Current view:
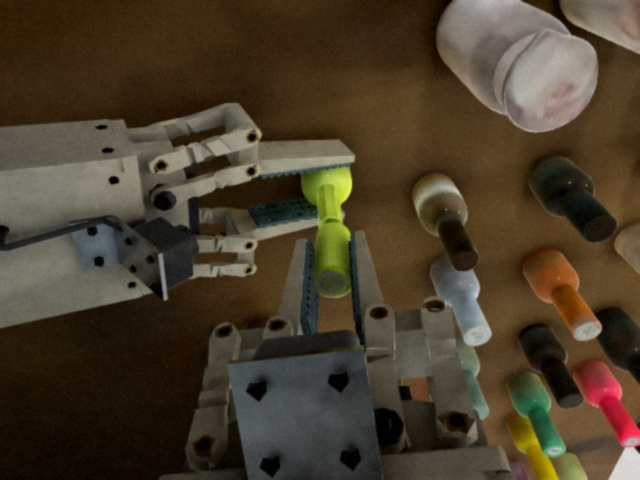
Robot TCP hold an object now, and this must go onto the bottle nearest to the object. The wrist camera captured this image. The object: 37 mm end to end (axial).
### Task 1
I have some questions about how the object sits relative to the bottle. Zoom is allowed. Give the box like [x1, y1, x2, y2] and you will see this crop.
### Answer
[240, 180, 380, 320]
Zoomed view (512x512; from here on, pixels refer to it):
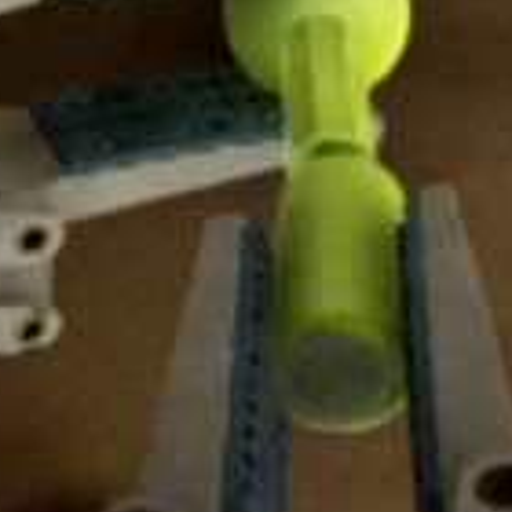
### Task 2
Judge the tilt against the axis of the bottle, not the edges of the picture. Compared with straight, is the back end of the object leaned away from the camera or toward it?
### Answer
Toward the camera
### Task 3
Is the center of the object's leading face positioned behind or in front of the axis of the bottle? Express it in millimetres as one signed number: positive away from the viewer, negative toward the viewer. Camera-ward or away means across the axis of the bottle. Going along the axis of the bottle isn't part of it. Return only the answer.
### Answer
-3.3
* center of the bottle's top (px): (331, 168)
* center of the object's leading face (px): (341, 206)
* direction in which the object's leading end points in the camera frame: [0.02, -0.54, 0.84]
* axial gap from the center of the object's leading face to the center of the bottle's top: 14.2 mm
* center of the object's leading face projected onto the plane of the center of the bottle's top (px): (335, 147)
